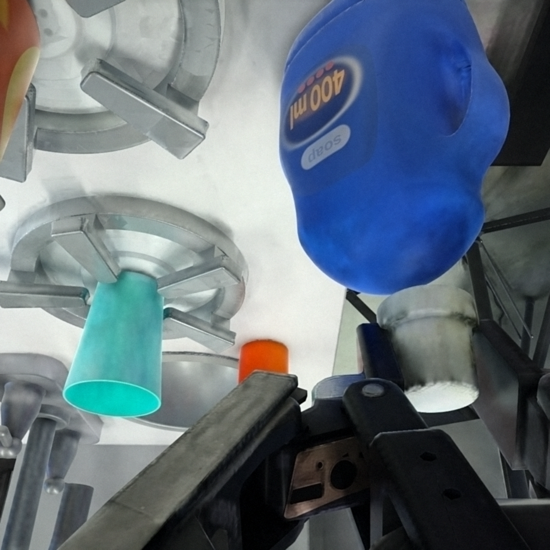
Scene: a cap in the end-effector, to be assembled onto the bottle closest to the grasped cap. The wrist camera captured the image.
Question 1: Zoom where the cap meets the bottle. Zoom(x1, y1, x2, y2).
zoom(290, 230, 500, 440)
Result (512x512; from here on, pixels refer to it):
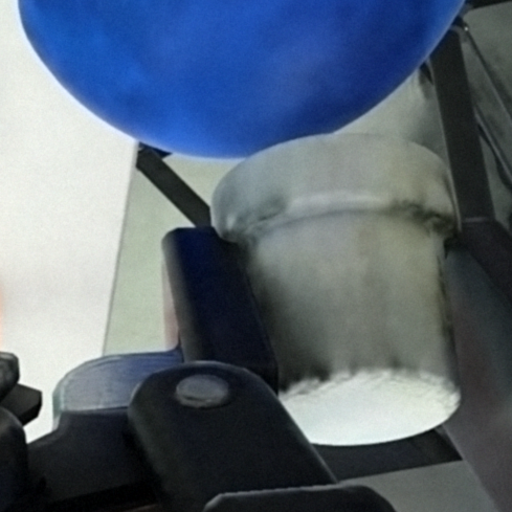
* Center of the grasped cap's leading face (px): (329, 193)
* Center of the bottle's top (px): (271, 123)
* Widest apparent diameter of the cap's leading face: 242 px
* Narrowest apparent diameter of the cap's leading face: 115 px
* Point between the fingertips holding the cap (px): (327, 308)
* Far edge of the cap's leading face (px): (334, 247)
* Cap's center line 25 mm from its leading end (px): (360, 413)
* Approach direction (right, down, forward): [0.01, -0.83, 0.56]
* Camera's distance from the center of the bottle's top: 17.2 cm
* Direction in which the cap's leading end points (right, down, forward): [0.01, -0.84, 0.55]
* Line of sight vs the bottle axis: 57.3 degrees
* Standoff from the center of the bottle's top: 9.8 mm
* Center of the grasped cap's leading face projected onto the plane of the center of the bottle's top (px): (318, 117)
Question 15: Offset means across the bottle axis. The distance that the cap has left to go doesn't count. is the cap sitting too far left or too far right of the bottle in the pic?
too far right
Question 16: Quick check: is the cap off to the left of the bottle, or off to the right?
It's off to the right.
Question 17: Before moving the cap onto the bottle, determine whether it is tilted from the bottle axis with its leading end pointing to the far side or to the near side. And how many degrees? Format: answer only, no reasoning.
Near side, 0.7 degrees
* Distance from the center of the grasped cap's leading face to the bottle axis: 5.1 mm
